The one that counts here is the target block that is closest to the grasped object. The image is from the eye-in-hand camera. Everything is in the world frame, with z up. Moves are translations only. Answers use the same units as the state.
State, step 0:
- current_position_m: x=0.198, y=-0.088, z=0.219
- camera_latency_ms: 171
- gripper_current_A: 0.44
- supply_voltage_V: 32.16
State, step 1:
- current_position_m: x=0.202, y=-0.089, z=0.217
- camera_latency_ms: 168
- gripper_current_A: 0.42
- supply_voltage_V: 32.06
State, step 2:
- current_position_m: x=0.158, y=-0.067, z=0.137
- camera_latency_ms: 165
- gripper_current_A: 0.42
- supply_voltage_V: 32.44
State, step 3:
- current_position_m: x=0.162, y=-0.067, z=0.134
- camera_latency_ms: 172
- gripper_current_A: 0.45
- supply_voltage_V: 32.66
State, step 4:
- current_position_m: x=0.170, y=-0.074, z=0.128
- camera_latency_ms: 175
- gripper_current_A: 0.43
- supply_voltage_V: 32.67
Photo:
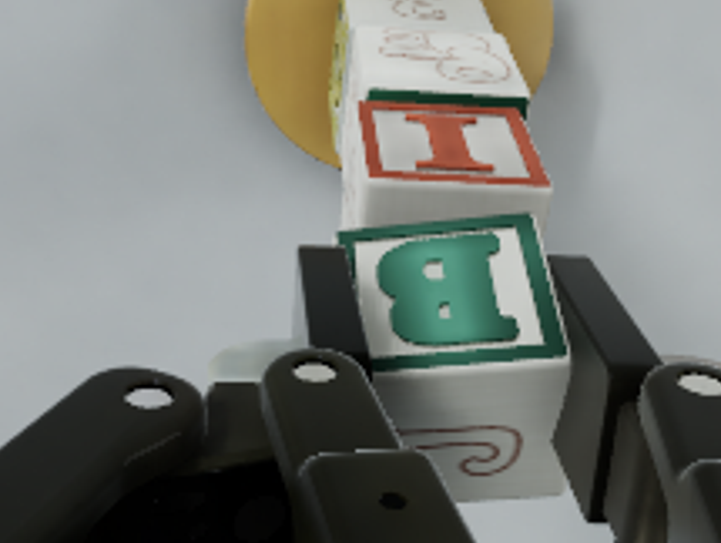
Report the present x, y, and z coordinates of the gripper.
x=0.170, y=-0.074, z=0.128

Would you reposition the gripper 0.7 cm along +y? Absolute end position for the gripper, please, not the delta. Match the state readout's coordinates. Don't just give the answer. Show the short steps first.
Now at x=0.170, y=-0.074, z=0.128
Move by x=0.000, y=0.007, z=0.000
x: 0.170 + 0.000 = 0.170
y: -0.074 + 0.007 = -0.067
z: 0.128 + 0.000 = 0.128
Answer: x=0.170, y=-0.067, z=0.128

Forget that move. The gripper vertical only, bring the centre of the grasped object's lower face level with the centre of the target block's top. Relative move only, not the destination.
x=0.000, y=0.000, z=-0.007
